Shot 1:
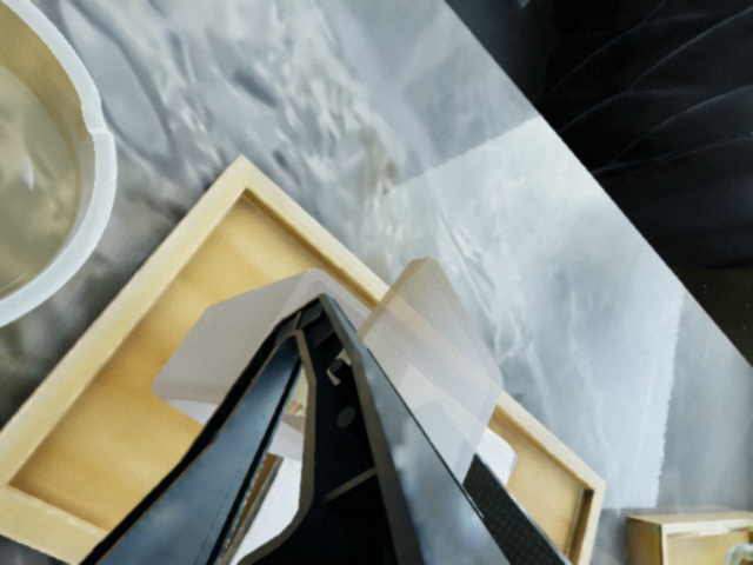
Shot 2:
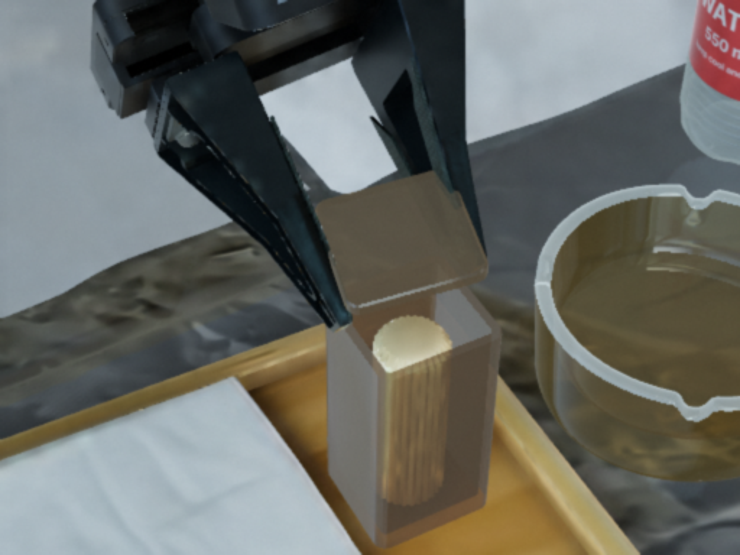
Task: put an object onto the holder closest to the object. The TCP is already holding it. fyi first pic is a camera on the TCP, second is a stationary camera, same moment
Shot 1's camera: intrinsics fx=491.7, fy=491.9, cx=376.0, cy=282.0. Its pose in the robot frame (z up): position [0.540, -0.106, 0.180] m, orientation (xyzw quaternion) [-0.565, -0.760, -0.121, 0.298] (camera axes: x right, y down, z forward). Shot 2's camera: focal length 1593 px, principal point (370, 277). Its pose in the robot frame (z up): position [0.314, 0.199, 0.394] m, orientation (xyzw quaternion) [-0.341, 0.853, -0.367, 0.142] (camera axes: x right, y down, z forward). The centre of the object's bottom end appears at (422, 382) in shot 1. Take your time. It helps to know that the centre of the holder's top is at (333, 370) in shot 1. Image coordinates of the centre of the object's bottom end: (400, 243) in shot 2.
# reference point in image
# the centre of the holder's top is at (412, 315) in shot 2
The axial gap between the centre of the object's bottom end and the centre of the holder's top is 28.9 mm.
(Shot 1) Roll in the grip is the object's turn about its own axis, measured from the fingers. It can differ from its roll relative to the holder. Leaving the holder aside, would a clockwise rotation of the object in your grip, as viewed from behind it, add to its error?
Yes

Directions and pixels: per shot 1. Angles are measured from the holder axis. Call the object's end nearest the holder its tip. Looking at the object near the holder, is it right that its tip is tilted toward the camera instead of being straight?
Yes

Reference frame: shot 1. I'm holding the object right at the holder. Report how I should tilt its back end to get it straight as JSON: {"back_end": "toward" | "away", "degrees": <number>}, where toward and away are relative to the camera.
{"back_end": "toward", "degrees": 10}

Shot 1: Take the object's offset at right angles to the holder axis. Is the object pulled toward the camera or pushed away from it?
pushed

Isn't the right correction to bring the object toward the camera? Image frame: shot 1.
Yes

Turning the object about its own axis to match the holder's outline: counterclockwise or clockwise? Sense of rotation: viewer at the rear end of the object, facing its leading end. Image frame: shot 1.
counterclockwise

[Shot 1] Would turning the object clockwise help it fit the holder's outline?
No.
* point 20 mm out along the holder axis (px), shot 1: (382, 370)
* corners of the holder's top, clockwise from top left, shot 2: (318, 295), (439, 251), (508, 335), (383, 384)
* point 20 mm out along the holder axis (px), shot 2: (414, 263)
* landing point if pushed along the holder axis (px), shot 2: (398, 319)
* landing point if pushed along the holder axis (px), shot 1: (345, 381)

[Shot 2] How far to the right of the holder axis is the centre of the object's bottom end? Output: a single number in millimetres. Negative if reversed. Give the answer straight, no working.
-4

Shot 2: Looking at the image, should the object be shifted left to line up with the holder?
No
